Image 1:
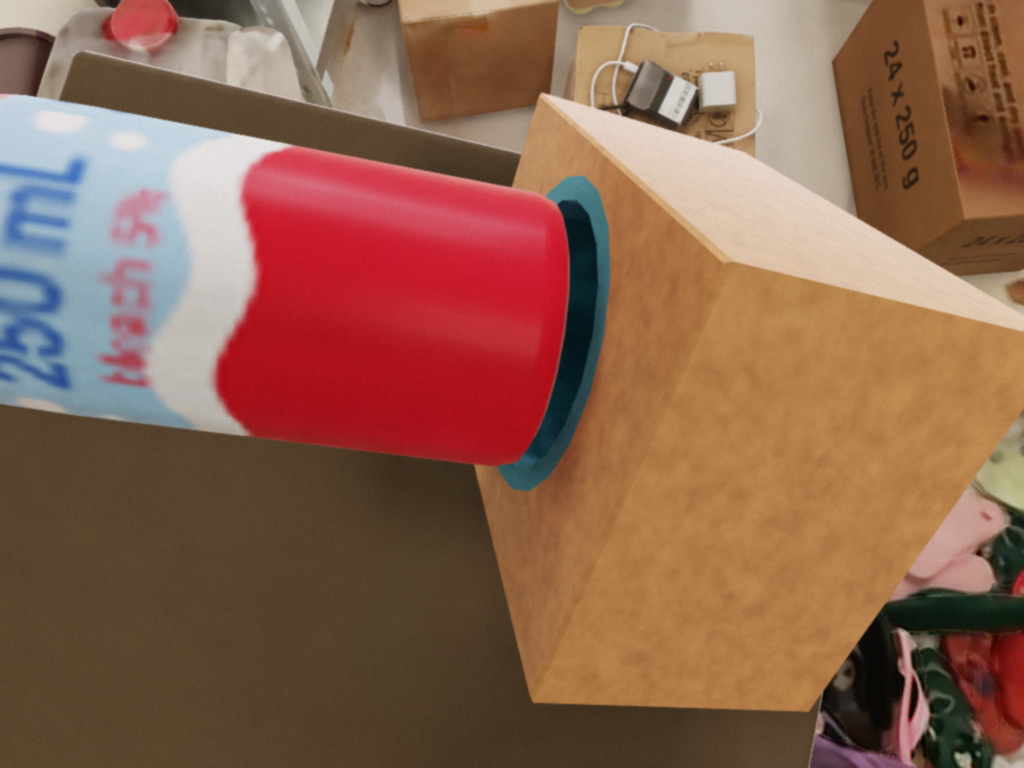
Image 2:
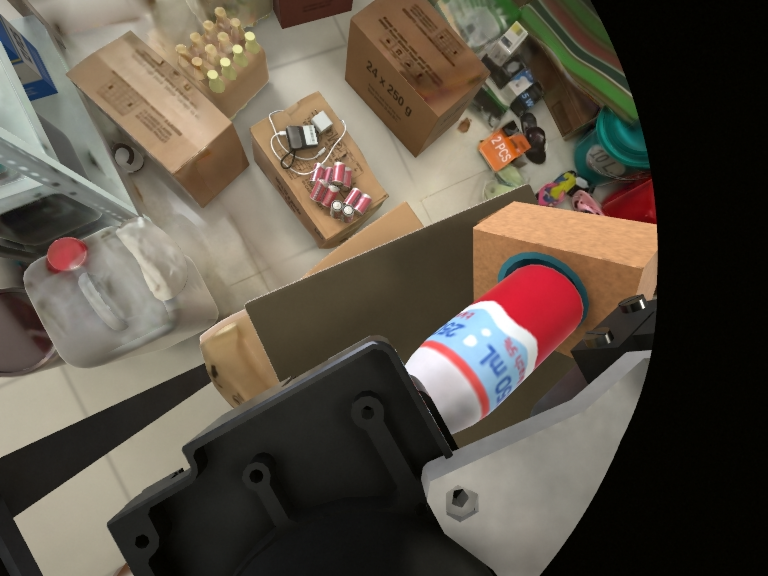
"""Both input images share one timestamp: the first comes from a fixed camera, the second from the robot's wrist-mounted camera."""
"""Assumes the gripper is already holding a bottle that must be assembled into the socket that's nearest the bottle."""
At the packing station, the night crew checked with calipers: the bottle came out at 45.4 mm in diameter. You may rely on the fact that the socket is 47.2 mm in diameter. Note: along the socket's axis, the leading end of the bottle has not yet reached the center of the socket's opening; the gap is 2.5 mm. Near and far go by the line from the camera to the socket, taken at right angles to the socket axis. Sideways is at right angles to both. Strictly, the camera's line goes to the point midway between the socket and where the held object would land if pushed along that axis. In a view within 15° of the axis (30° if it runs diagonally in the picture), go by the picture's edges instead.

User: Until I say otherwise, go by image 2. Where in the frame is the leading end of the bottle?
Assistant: (546, 296)
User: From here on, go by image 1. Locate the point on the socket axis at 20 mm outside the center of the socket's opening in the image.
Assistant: (429, 312)
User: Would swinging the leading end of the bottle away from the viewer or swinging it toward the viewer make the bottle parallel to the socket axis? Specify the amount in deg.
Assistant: away, 7°
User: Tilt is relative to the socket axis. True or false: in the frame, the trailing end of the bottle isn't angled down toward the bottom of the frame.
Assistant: False
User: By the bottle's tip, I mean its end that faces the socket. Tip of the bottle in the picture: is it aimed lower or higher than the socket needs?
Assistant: higher
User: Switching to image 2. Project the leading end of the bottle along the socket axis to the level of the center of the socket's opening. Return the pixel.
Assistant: (548, 294)
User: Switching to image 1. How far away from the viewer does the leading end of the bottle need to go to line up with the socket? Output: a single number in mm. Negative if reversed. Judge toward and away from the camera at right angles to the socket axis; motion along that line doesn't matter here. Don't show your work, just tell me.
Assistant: 6
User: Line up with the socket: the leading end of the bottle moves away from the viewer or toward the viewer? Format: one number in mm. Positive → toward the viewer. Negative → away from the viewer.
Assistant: -6
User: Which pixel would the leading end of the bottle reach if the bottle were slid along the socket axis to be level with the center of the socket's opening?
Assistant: (550, 337)
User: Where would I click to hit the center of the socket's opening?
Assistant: (539, 333)
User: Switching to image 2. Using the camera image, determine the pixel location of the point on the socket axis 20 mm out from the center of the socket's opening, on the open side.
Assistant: (521, 310)
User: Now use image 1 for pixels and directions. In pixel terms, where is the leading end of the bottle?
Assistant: (536, 335)
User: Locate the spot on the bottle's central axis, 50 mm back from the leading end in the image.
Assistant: (227, 286)
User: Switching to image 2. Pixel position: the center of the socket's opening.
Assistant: (538, 294)
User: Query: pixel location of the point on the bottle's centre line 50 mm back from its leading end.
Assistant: (491, 344)
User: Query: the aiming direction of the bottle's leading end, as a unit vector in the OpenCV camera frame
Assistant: [0.76, -0.49, 0.42]
